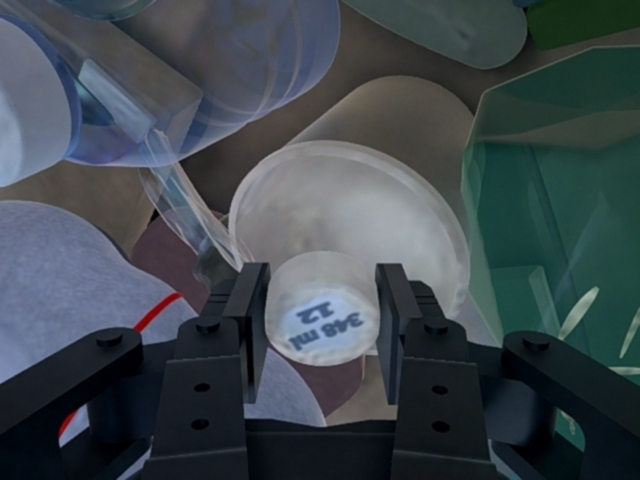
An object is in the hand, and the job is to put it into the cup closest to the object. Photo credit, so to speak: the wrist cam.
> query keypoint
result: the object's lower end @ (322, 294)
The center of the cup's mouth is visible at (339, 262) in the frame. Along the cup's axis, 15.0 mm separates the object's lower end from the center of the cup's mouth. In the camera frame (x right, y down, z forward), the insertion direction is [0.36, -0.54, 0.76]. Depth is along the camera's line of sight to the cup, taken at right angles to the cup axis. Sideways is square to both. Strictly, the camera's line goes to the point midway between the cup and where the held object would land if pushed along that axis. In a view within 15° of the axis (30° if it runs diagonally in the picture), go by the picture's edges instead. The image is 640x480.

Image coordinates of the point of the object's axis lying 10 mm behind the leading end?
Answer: (322, 318)

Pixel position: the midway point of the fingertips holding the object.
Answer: (322, 304)

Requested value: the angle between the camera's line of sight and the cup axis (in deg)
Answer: 42 degrees

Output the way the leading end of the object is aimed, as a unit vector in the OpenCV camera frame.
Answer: [0.00, -0.57, 0.82]

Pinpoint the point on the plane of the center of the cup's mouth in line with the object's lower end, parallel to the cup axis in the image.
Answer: (340, 263)

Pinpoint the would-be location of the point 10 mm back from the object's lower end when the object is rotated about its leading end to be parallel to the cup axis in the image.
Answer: (308, 317)

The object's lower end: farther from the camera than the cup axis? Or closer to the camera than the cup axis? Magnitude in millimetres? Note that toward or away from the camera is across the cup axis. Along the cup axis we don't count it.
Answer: 0 mm

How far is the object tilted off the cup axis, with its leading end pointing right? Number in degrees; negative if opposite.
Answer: -19

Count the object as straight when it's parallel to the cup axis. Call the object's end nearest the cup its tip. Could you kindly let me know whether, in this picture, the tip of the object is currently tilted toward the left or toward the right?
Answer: The tip is tilted toward the left.

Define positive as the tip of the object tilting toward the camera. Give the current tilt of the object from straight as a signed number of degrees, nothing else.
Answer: -9
